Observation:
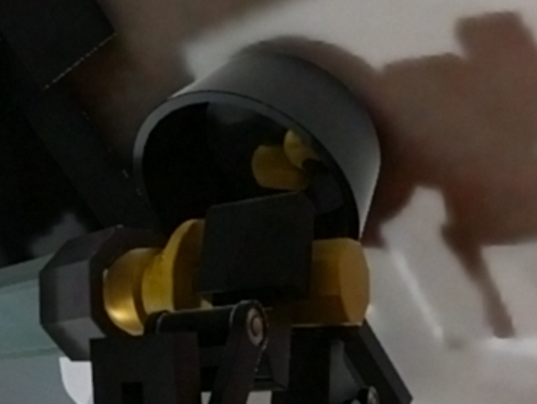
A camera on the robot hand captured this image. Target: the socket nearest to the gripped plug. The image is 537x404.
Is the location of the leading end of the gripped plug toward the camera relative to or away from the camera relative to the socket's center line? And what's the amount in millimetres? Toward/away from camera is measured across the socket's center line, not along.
toward, 7.3 mm
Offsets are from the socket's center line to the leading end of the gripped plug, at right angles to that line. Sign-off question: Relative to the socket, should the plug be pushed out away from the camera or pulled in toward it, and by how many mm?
Out away from the camera, 7.3 mm
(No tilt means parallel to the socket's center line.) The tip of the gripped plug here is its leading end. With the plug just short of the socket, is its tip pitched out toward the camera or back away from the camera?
Out toward the camera
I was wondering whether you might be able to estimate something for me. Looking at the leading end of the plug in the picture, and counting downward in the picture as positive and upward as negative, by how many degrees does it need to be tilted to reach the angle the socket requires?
+6.4°
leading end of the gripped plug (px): (124, 293)
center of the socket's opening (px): (141, 292)
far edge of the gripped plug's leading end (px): (146, 288)
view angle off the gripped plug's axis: 51.6°
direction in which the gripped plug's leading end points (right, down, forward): [-0.91, 0.09, 0.40]
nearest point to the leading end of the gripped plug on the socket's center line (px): (150, 290)
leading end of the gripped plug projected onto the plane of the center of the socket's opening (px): (115, 295)
